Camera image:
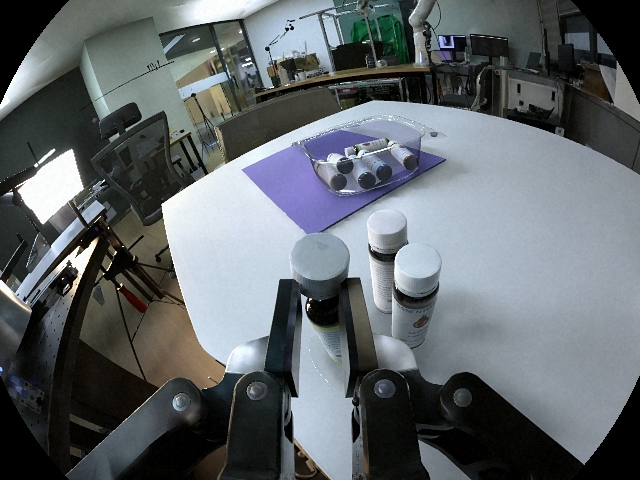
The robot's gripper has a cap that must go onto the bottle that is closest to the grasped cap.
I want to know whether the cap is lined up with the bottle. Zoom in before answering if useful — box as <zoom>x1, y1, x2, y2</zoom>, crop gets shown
<zoom>280, 210, 400, 330</zoom>
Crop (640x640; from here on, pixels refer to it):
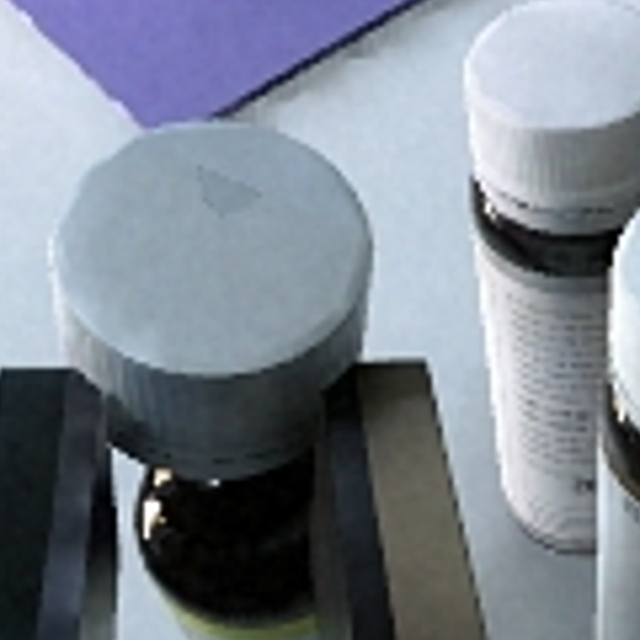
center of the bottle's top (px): (236, 445)
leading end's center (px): (212, 349)
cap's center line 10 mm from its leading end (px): (212, 270)
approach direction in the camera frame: [0.23, 0.73, 0.65]
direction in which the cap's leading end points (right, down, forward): [0.00, 0.65, 0.76]

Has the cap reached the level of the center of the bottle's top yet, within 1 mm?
no
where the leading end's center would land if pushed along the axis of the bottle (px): (259, 473)

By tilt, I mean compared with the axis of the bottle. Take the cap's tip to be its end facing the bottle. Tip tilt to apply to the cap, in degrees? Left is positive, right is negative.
-10°

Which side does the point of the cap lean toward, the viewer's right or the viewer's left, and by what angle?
The viewer's left, 10°

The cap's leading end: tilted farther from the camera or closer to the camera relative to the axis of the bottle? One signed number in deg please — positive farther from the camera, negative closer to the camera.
12

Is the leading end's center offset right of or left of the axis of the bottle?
right

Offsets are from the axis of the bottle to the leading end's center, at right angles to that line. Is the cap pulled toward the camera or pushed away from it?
pulled

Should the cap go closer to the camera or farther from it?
Farther
